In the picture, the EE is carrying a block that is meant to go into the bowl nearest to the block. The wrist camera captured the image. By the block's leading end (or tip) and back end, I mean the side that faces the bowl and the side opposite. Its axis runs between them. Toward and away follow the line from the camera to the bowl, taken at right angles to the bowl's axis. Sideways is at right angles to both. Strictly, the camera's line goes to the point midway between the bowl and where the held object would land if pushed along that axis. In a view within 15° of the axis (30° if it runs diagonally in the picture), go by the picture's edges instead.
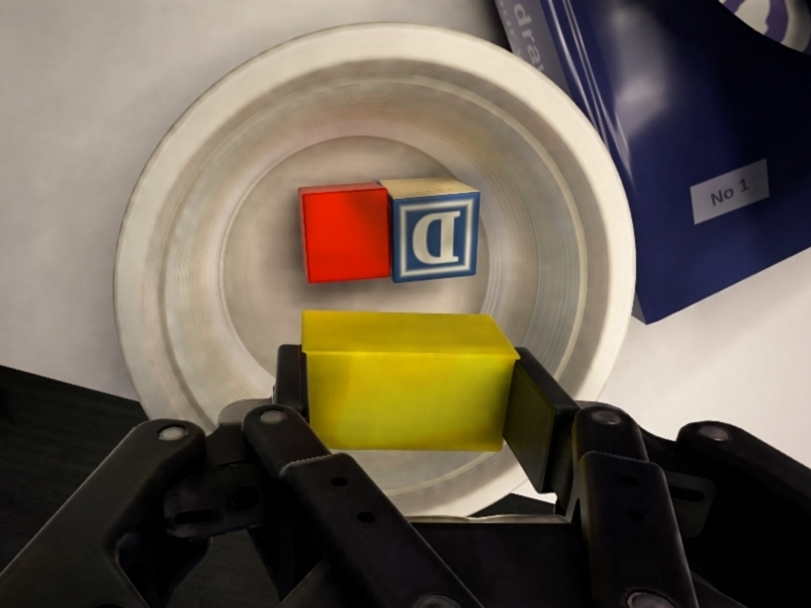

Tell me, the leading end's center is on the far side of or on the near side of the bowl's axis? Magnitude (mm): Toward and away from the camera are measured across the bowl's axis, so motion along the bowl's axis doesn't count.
10.3 mm to the far side
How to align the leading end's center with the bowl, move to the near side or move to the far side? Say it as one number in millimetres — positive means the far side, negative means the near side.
-10.3
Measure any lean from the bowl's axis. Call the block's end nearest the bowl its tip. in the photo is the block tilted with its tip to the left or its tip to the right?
right
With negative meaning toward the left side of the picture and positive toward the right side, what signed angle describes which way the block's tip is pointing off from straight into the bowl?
+6°
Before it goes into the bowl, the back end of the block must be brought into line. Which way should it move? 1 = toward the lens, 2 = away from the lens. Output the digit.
1
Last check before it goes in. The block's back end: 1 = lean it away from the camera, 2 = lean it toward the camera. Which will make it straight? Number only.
2
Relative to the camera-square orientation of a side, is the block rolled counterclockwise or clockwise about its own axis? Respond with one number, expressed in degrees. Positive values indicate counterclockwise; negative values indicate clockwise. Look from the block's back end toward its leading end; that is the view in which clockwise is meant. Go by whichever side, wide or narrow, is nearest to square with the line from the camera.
-19
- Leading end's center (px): [392, 356]
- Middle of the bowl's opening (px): [382, 317]
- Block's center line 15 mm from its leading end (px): [399, 379]
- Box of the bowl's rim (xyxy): [143, 60, 606, 514]
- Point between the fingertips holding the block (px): [399, 372]
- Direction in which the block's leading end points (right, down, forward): [-0.03, -0.46, 0.89]
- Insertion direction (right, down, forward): [-0.10, -0.36, 0.93]
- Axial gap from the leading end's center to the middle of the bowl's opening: 5.4 mm
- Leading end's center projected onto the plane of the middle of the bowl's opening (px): [389, 351]
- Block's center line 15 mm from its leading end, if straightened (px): [403, 374]
